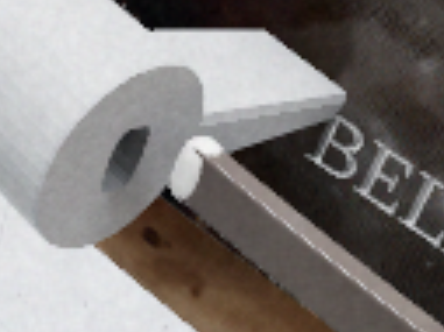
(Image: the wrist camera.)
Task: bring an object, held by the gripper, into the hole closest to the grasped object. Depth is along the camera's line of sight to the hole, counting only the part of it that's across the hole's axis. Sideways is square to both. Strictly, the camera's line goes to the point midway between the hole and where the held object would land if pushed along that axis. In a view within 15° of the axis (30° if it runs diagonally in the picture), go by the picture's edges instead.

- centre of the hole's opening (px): [124, 160]
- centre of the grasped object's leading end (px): [184, 160]
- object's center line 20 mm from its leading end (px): [291, 250]
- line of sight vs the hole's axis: 61.0°
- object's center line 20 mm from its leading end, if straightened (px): [292, 252]
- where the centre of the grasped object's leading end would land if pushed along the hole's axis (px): [143, 124]

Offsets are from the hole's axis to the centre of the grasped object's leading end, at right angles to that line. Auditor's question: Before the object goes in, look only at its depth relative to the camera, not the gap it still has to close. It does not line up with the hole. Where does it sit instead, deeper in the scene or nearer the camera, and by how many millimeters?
Nearer the camera, 3 mm

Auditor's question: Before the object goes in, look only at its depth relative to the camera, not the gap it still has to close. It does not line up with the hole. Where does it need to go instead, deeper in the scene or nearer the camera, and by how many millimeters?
Deeper in the scene, 3 mm
